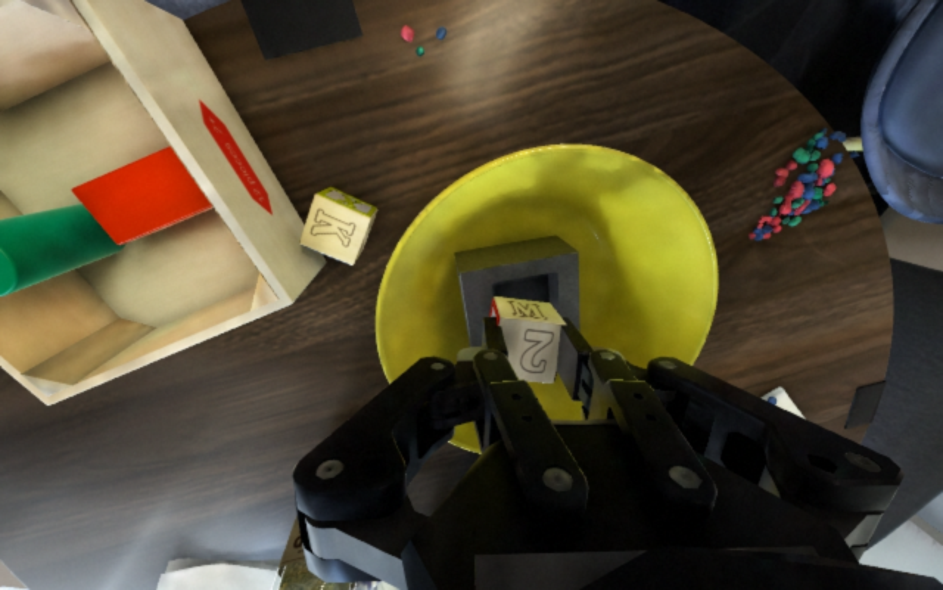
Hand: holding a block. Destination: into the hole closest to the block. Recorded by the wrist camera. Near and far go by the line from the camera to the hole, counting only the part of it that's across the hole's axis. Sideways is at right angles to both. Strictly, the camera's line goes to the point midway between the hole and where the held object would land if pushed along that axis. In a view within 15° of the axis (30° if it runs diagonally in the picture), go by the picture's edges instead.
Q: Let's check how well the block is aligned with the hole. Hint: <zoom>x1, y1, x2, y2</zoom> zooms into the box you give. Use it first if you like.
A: <zoom>430, 210, 630, 410</zoom>
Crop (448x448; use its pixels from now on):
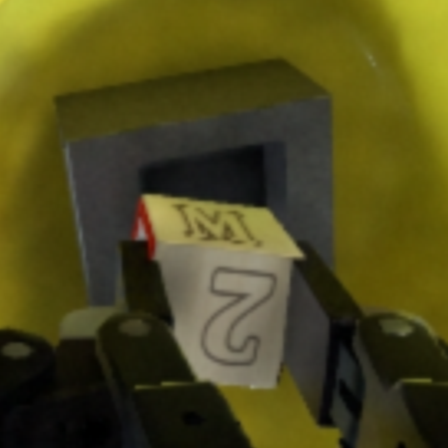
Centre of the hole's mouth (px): [216, 216]
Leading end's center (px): [194, 260]
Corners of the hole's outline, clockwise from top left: [136, 164], [285, 138], [290, 264], [152, 289]
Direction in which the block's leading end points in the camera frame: [-0.04, -0.28, 0.96]
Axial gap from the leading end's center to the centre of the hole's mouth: 15.2 mm
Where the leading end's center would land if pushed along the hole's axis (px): [180, 231]
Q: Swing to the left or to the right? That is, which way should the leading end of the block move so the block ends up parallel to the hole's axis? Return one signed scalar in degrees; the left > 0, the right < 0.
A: 0
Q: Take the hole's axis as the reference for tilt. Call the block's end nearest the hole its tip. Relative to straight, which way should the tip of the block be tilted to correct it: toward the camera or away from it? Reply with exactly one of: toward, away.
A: toward
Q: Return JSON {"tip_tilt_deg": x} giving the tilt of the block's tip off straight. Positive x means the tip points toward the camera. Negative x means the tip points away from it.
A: {"tip_tilt_deg": -8}
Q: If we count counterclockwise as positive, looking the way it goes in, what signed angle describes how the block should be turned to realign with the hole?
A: 16°
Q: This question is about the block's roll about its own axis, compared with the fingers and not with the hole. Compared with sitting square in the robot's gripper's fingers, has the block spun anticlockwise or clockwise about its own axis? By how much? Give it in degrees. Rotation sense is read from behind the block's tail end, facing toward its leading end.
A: Clockwise, 7°
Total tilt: 8°
